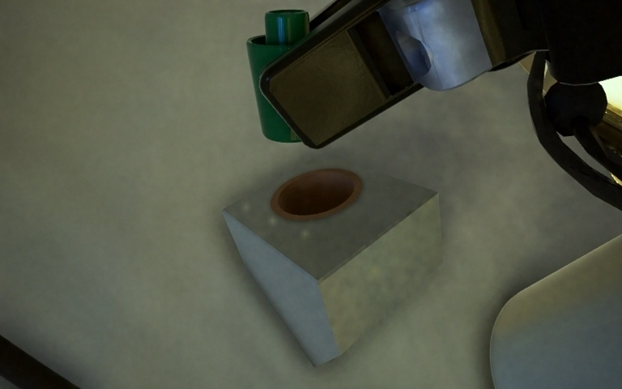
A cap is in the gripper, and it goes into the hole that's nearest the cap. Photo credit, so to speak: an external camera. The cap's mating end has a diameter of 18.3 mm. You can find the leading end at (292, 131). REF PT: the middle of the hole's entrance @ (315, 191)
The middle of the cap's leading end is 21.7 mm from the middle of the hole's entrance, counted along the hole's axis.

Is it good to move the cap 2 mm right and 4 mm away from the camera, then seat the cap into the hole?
Not yet. Swing the cap's rear end 12 degrees left, pivoting on its leading end. Then make that move, and slide it straight in.
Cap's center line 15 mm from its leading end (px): (289, 71)
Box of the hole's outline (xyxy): [278, 172, 354, 215]
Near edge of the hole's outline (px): (321, 212)
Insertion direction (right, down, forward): [0.23, 0.83, 0.51]
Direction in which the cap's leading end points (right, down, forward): [0.02, 0.86, 0.51]
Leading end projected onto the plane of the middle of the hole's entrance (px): (311, 200)
